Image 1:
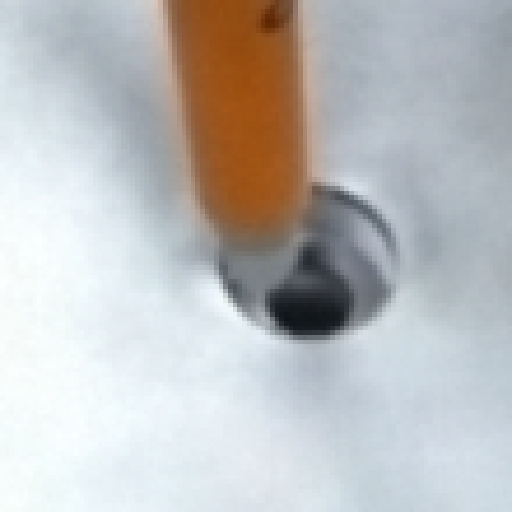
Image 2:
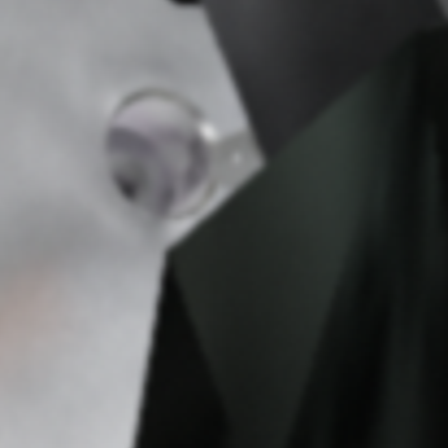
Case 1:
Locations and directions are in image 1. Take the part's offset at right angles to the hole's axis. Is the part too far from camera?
No

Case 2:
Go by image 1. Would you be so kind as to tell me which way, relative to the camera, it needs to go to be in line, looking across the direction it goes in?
Away from the camera

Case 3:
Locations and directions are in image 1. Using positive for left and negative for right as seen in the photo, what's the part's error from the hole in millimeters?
+3 mm

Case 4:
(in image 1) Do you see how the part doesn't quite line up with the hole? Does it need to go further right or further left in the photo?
It needs to go further right.

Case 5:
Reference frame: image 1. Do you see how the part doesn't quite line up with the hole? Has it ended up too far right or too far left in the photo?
It's ended up too far left.

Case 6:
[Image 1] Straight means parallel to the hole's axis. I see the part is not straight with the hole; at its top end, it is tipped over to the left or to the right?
It is tipped to the left.
